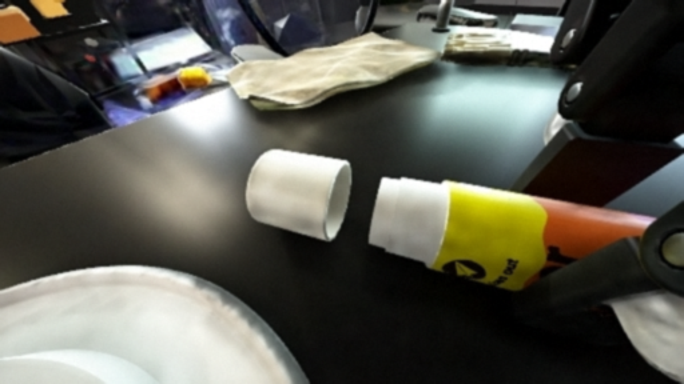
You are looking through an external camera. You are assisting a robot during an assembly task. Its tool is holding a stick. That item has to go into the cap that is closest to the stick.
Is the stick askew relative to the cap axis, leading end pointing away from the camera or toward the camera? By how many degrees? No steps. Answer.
toward, 1°

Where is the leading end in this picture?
(374, 209)

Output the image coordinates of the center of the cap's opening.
(339, 201)

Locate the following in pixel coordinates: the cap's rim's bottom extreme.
(331, 238)

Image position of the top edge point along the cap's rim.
(347, 164)

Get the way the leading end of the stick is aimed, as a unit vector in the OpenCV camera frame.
[-0.95, -0.20, 0.23]

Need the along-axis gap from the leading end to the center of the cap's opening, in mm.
13.4 mm

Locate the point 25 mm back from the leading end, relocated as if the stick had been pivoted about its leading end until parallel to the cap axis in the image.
(449, 226)

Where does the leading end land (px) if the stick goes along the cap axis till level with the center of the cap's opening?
(339, 201)

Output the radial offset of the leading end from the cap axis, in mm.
0.5 mm
